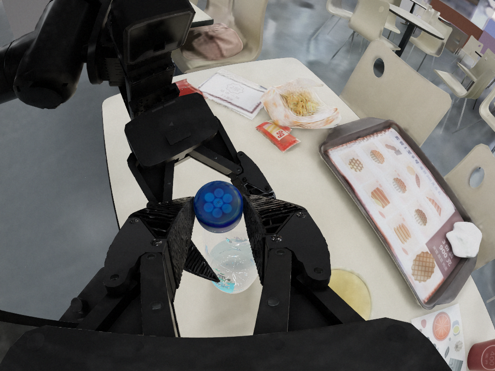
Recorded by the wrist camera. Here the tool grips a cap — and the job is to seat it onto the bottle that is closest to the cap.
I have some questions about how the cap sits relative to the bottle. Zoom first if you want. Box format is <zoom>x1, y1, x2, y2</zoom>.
<zoom>160, 160, 290, 290</zoom>
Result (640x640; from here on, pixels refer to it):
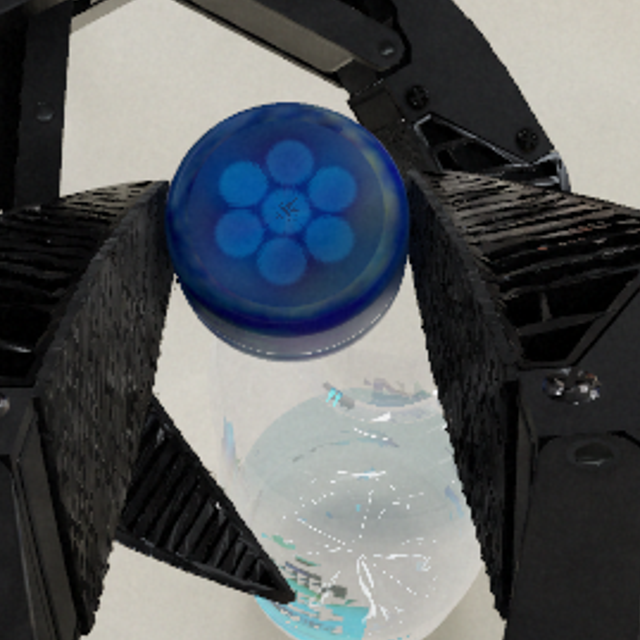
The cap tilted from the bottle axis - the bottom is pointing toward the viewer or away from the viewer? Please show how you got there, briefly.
Bottom at [290, 249]
10 mm back along its center line: [288, 227]
If it were straight, that would be at [289, 215]
The difference has a component of 11.6 px toward the viewer
At about 7.05 px/mm, that's 11.6 / 7.05 = 1.6 mm
Its back end leans asin(1.6 / 10) = 9° that way, so its bottom points away from the viewer
Final answer: Away
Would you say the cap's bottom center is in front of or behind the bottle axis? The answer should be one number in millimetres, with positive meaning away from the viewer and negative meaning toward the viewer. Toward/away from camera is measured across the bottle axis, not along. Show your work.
Bottom at [290, 249], bottle at [394, 284]
Gap along the axis ≈ 10.9 mm
Pushed straight on, it lands at [292, 282]
Its miss has a component of 3.3 px toward the viewer
Scale that way ≈ 6.4 px/mm
Offset = 3.3 / 6.4 = 0.5 mm
Final answer: -0.5
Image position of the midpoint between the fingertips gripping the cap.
[290, 207]
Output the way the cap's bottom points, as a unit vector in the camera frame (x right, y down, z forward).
[-0.07, 0.38, 0.92]
